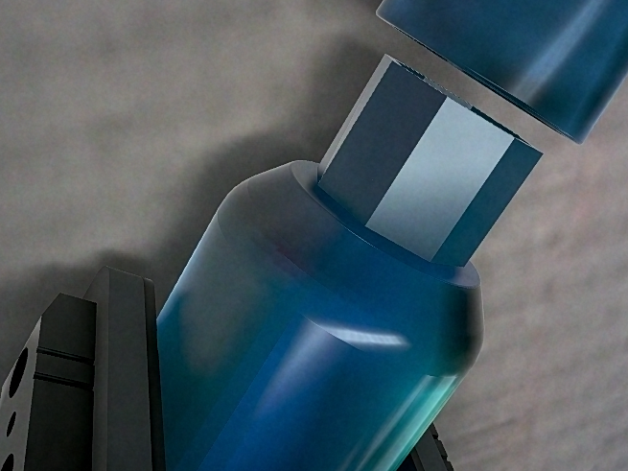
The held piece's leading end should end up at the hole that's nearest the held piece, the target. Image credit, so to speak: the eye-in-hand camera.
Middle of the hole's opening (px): (476, 79)
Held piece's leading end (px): (462, 101)
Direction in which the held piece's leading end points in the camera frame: [0.50, -0.82, -0.28]
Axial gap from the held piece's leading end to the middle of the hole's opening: 3.1 mm
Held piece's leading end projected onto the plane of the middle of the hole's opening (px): (477, 80)
